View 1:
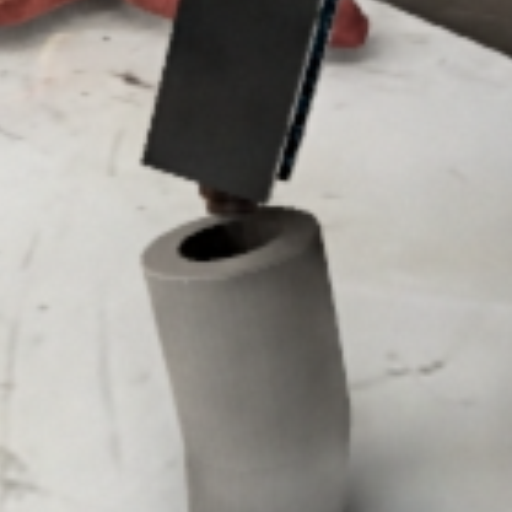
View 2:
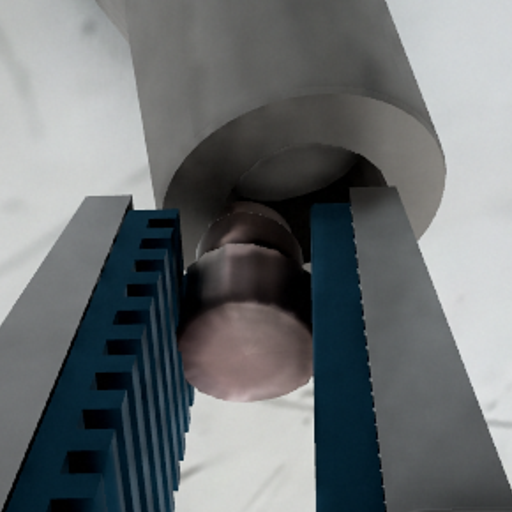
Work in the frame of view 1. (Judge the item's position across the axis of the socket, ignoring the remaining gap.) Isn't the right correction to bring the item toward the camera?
Yes
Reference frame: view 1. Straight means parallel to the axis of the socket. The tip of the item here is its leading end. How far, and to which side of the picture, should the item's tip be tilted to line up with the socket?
11° to the right
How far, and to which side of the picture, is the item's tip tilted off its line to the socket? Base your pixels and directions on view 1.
11° to the left
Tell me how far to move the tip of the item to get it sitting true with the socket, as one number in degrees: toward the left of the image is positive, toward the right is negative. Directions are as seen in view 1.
-11°
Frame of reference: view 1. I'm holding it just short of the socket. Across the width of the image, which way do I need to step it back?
To the left.
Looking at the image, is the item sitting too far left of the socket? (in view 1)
No
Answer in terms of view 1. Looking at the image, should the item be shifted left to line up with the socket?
Yes
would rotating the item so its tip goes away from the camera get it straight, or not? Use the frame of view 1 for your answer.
yes
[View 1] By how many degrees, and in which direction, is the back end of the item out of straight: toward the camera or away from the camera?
8°, away from the camera
